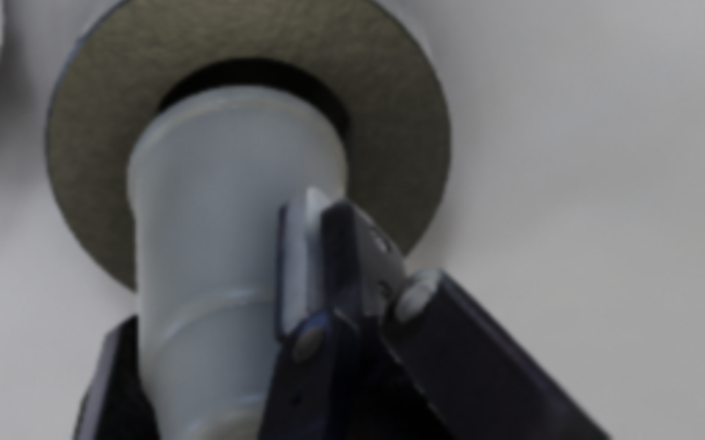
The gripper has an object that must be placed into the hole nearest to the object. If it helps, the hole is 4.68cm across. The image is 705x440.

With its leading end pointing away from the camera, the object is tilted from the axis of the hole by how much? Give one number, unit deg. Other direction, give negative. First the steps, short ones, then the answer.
Leading end at (238, 170)
50 mm back along its center line: (252, 356)
If it were straight, that would be at (221, 314)
The difference has a component of 44.6 px further from the camera
At about 4.93 px/mm, that's 44.6 / 4.93 = 9.0 mm
Its back end leans asin(9.0 / 50) = 10° that way, so its leading end points nearer to the camera
Answer: -10
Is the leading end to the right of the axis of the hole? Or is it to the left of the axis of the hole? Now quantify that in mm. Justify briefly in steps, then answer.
Leading end at (238, 170), hole at (251, 155)
Gap along the axis ≈ 6.9 mm
Pushed straight in, it lands at (240, 155)
Its miss has a component of 11.6 px to the left
Scale that way ≈ 4.56 px/mm
Offset = 11.6 / 4.56 = 2.5 mm
Answer: 2.5 mm left
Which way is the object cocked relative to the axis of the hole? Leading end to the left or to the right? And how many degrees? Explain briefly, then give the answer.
Leading end at (238, 170)
50 mm back along its center line: (252, 356)
If it were straight, that would be at (221, 314)
The difference has a component of 35.1 px to the right
At about 5.89 px/mm, that's 35.1 / 5.89 = 6.0 mm
Its back end leans asin(6.0 / 50) = 7° that way, so its leading end points to the left
Answer: 7 deg left
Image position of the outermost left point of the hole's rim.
(144, 146)
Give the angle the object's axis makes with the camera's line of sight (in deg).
40
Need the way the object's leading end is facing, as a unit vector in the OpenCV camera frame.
[-0.17, -0.50, 0.85]
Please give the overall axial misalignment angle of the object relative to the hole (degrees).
13
